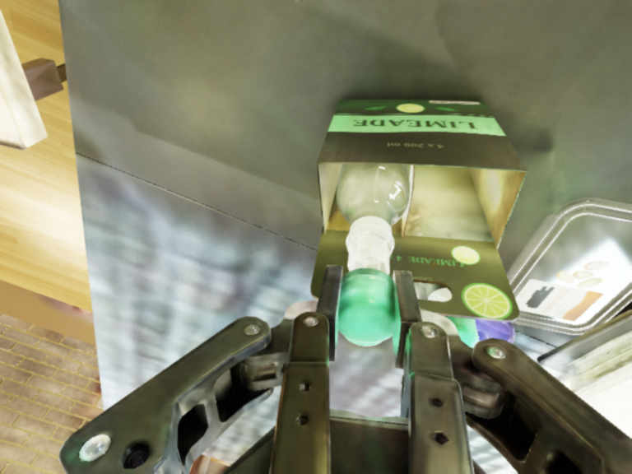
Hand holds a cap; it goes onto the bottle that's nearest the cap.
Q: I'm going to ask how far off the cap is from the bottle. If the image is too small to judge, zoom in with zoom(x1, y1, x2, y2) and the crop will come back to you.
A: zoom(280, 210, 410, 340)
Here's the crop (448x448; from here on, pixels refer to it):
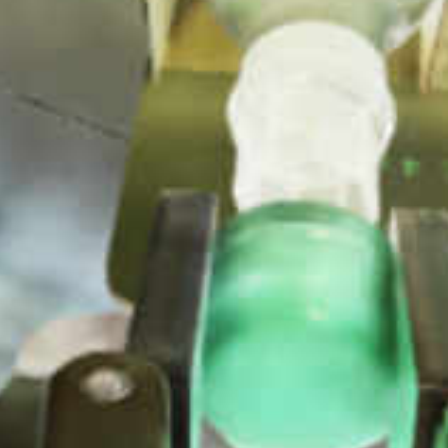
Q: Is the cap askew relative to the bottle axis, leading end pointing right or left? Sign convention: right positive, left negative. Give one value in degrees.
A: -1
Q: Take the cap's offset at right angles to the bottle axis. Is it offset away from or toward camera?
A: Toward
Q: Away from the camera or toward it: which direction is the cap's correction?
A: Away from the camera.
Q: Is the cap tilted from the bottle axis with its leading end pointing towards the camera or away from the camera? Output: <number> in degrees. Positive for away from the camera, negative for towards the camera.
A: +1
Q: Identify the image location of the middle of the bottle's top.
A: [306, 207]
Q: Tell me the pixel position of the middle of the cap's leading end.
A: [301, 269]
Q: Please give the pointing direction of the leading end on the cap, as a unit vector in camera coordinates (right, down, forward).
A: [0.15, -0.62, 0.77]
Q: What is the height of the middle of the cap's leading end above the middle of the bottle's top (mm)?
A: 16.7 mm
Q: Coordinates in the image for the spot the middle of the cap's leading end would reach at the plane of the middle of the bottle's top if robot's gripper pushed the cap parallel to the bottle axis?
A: [306, 180]
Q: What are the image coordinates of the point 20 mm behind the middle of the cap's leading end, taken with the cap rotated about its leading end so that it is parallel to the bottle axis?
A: [294, 396]
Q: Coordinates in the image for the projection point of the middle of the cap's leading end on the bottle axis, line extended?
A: [301, 296]
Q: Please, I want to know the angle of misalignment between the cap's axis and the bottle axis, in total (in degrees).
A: 1 deg
